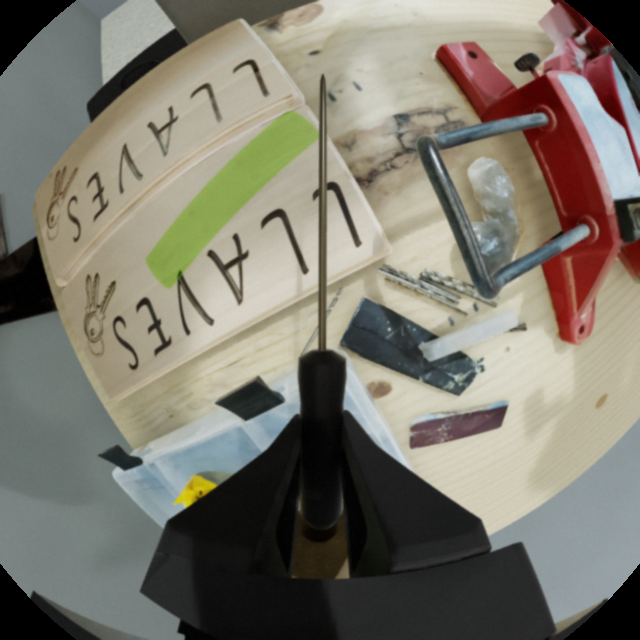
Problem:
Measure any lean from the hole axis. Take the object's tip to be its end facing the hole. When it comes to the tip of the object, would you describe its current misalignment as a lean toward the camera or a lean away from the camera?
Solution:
Toward

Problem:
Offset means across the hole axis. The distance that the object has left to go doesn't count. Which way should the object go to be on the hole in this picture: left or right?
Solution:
left

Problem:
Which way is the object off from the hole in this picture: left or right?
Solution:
right

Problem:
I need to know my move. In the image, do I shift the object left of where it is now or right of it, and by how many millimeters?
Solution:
Left of it, 1 mm

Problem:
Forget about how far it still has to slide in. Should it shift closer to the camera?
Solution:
No
